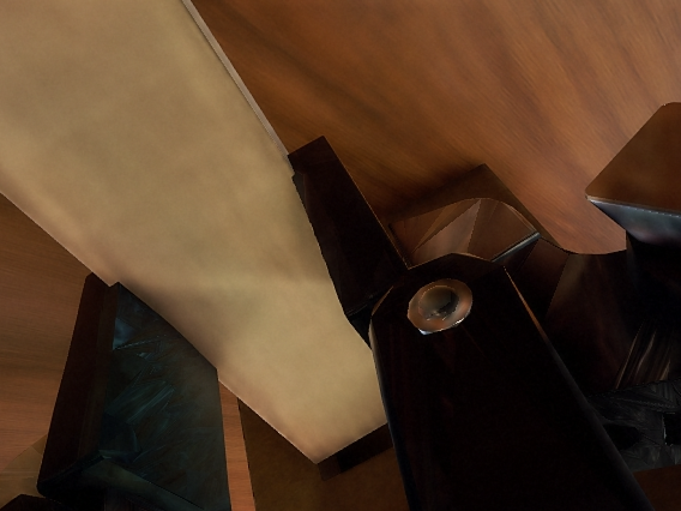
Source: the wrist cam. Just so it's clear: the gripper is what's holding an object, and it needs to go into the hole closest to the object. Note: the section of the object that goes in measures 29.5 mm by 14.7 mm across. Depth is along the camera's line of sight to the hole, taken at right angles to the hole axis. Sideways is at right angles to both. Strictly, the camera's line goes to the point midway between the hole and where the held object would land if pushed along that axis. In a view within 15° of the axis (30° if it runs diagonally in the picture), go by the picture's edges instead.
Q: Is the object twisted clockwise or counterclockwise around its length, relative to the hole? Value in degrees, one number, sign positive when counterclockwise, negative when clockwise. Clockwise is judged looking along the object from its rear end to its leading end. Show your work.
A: Across its leading end, its midline runs from (309, 437) to (425, 368)
Matched to the hole, that would run from (308, 435) to (426, 371)
So it's rolled about 3° counterclockwise
Answer: 3
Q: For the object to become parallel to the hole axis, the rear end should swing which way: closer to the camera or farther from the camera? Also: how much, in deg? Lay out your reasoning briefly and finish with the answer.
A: If it were straight, the object would be seen about 32° from end-on
It's seen about 41° from end-on
Its rear end leans 41 - 32 = 9° farther from the camera, so its leading end points closer to the camera
Answer: closer, 9°
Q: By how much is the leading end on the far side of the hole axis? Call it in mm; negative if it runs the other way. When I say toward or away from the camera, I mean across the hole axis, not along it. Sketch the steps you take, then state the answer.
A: Leading end at (367, 403), hole at (377, 412)
Gap along the axis ≈ 2.3 mm
Pushed straight in, it lands at (370, 407)
Its miss has a component of 7.8 px farther from the camera
Scale that way ≈ 4.01 px/mm
Offset = 7.8 / 4.01 = 1.9 mm
Answer: 1.9
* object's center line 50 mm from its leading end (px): (224, 239)
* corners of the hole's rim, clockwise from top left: (303, 412), (427, 347), (460, 412), (322, 482)
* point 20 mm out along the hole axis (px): (340, 371)
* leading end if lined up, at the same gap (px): (373, 408)
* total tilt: 9°
